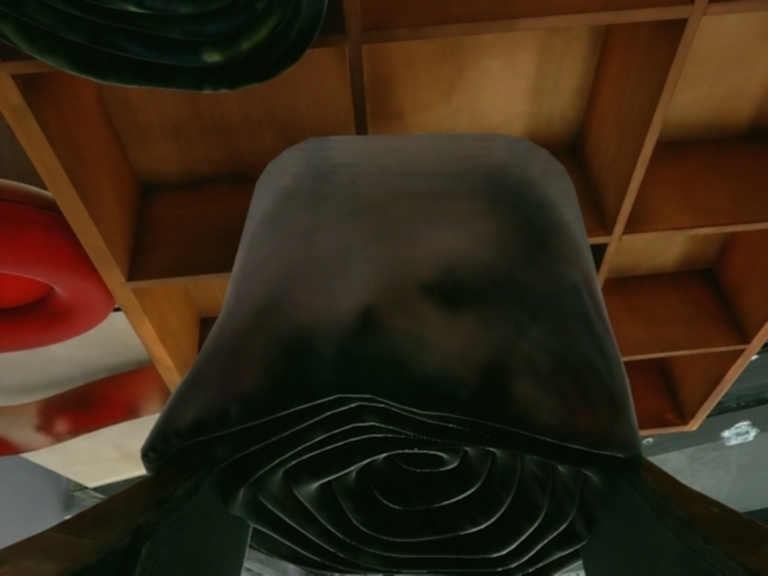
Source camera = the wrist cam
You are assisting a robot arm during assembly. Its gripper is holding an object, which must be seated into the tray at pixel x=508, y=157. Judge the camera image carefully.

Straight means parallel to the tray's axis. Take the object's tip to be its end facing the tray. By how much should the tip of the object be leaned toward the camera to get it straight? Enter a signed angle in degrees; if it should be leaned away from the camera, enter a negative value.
7°

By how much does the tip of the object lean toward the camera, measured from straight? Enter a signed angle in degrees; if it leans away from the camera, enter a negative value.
-7°

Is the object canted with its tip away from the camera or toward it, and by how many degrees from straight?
Tip away from the camera, 7°

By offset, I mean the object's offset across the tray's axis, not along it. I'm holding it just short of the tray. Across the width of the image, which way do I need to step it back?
To the right.

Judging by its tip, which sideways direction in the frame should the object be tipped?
Left
